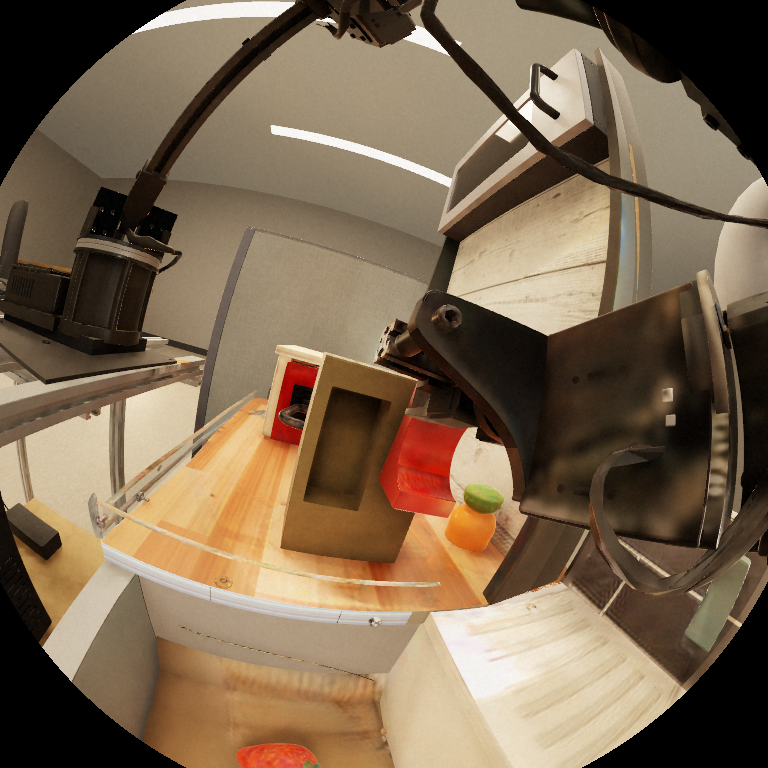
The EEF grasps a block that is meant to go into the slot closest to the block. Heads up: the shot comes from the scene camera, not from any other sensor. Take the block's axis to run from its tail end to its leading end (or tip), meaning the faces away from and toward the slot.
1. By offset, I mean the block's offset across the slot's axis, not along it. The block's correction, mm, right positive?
-40.1 mm
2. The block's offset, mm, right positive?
40.1 mm
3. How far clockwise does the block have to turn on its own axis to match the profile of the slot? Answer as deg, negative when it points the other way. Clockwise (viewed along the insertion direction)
-4
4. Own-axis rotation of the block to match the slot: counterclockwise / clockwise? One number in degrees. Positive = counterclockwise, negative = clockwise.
4
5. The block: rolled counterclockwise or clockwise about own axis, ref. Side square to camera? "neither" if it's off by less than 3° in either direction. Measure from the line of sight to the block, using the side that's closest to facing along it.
Counterclockwise
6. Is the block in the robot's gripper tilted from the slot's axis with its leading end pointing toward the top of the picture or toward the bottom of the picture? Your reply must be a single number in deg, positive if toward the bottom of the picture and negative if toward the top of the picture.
0
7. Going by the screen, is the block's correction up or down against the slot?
The correction is down on the screen.
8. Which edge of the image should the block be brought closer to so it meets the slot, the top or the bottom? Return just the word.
bottom
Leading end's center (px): [424, 433]
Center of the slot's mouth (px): [345, 454]
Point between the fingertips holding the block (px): [454, 407]
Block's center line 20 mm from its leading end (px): [440, 446]
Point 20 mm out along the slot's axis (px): [350, 471]
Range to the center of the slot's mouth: 14.6 cm
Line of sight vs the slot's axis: 22°
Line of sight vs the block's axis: 28°
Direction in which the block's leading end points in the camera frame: [-0.22, -0.15, 0.96]
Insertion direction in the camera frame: [-0.22, -0.14, 0.96]
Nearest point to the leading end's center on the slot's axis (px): [345, 454]
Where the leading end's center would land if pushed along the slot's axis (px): [424, 432]
